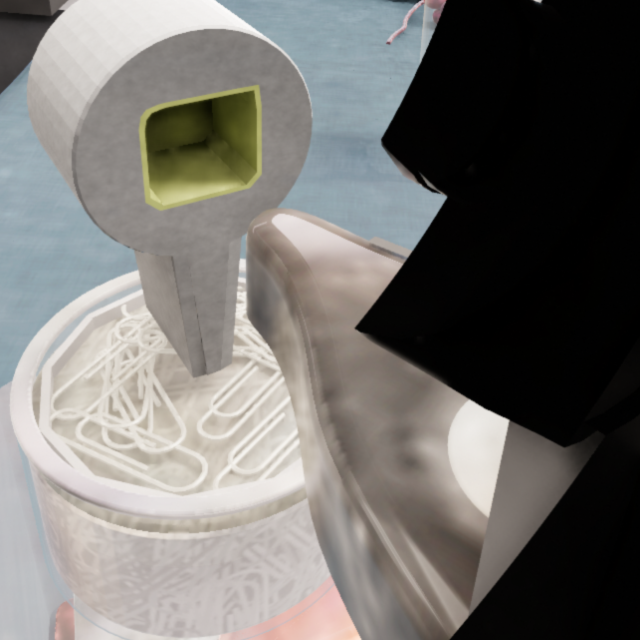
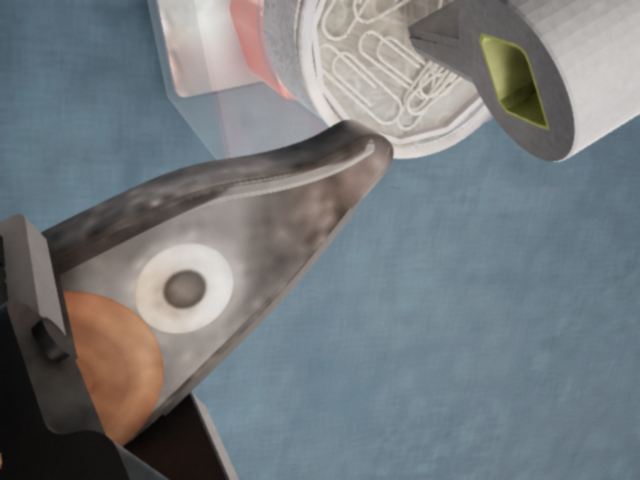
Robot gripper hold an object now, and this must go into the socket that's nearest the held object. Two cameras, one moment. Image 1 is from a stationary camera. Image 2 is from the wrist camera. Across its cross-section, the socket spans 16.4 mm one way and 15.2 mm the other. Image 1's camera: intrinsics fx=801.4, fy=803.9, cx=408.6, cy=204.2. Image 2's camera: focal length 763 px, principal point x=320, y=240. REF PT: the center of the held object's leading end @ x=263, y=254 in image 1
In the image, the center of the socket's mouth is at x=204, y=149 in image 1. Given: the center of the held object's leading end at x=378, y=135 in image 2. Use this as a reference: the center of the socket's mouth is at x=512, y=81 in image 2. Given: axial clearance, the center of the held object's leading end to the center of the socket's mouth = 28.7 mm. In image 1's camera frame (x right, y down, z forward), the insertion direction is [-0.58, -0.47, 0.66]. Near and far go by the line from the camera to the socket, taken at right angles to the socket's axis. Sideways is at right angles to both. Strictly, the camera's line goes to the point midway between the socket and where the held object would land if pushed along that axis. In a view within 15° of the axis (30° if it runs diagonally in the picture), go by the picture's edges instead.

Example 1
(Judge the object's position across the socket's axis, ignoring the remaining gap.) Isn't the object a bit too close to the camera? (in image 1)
Yes
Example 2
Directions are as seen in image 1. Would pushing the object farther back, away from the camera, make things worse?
No
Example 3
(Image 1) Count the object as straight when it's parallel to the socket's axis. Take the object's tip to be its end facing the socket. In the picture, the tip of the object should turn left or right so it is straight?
right
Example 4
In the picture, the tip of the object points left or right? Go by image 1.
left
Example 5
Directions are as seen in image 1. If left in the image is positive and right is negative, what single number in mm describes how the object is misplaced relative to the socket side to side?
+4 mm
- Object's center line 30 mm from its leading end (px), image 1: x=442, y=409
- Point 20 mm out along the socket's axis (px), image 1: x=270, y=217
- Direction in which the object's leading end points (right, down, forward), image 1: [-0.65, -0.42, 0.63]
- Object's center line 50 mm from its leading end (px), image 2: x=149, y=300
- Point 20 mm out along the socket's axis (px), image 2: x=424, y=133
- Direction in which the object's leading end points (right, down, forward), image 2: [0.80, -0.59, 0.10]
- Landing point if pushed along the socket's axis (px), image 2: x=509, y=57
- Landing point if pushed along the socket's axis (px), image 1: x=165, y=146
